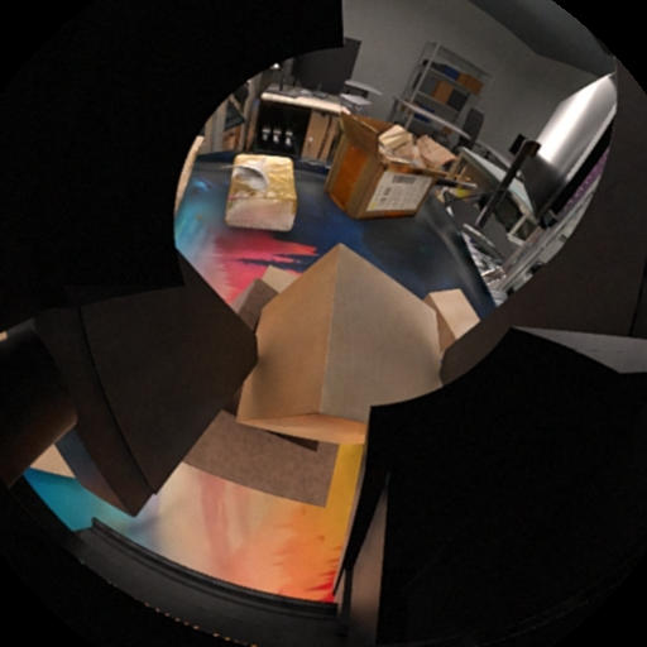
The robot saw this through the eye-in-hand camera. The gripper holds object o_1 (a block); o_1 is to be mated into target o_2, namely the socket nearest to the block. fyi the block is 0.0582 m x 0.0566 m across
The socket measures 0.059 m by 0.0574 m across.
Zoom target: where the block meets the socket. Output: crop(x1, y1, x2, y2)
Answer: crop(150, 240, 430, 520)
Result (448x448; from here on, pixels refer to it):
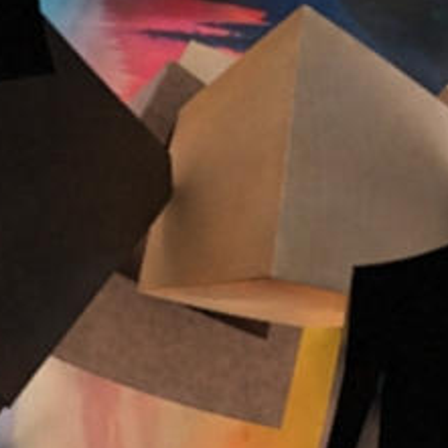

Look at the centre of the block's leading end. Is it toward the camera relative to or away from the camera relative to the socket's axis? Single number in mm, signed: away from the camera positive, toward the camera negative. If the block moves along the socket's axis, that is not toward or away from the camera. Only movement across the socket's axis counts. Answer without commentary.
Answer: 0

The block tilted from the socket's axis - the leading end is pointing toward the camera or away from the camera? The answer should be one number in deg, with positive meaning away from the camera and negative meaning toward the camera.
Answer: +4

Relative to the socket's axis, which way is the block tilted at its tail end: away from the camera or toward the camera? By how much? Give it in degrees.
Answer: Toward, 4°

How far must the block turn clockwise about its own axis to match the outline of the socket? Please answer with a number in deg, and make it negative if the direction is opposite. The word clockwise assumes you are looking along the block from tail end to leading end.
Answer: +10

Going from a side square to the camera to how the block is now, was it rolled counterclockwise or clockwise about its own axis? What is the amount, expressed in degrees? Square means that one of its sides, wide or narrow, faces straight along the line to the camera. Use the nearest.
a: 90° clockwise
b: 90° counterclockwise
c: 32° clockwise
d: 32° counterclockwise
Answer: c

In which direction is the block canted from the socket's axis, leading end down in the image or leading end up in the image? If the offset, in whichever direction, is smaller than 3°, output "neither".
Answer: neither

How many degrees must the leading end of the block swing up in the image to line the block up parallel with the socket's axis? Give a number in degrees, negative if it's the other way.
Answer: 0

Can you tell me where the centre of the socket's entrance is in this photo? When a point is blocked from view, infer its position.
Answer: x=220, y=230

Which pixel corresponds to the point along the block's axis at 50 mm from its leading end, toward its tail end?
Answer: x=364, y=182

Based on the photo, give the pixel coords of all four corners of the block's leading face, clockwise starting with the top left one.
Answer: x=179, y=108, x=320, y=172, x=306, y=327, x=136, y=291

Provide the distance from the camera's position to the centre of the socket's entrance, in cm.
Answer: 14.6 cm

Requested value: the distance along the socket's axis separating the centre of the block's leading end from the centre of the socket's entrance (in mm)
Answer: 12 mm

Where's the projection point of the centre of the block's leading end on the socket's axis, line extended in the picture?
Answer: x=243, y=223

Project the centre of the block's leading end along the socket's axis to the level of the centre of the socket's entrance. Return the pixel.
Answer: x=221, y=230
